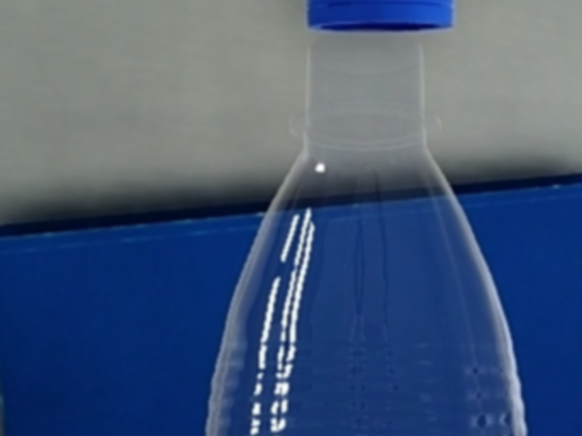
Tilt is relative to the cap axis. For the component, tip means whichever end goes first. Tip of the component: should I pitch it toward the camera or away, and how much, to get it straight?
Toward, 20.8°

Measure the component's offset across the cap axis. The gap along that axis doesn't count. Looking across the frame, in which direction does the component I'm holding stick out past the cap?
To the left.

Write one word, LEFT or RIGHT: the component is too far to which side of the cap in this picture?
LEFT

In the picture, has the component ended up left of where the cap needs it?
Yes
